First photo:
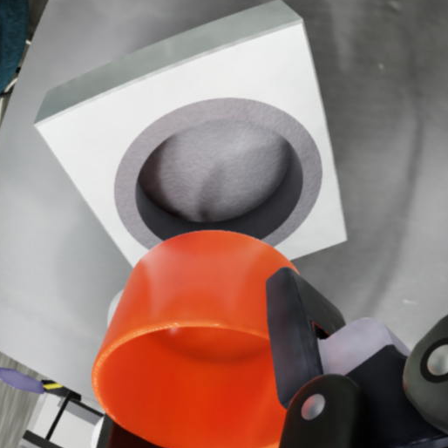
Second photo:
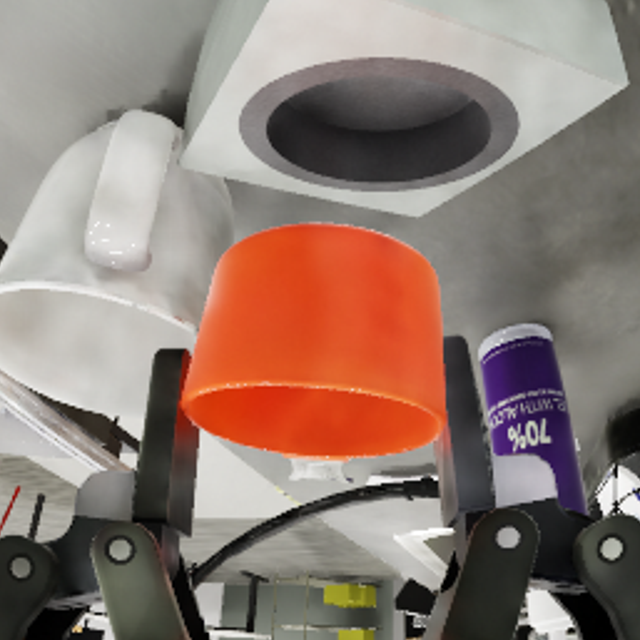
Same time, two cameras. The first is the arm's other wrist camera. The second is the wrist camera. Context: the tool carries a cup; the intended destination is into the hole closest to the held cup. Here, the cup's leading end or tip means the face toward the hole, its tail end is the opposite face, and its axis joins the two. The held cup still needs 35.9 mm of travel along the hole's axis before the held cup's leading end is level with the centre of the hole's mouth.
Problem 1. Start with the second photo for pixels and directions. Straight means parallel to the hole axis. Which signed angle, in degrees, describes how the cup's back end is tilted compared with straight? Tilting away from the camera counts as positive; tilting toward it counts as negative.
-15.5°

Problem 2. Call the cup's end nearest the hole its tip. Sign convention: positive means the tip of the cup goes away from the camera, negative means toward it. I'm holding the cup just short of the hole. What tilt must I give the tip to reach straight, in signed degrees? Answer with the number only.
-15.5

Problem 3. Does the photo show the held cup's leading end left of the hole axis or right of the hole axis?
Left

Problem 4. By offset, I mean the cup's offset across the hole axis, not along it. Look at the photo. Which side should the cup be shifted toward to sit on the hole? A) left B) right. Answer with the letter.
B

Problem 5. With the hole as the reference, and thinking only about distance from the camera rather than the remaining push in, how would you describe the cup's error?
Further from the camera than the target

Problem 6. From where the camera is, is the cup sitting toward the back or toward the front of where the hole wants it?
back
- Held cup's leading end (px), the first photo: (216, 300)
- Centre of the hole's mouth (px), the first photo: (221, 193)
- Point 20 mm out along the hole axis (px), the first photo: (231, 236)
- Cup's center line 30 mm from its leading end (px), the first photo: (208, 385)
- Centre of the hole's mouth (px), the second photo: (379, 138)
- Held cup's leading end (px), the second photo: (326, 280)
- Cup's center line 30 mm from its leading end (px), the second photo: (315, 404)
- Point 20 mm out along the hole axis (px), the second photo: (378, 214)
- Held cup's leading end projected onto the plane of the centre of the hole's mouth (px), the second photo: (334, 140)
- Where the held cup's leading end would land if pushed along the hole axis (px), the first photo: (201, 216)

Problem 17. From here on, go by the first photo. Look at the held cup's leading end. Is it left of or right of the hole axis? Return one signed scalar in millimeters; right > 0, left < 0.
-8.0

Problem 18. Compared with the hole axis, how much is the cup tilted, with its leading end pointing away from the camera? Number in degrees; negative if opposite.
12.4
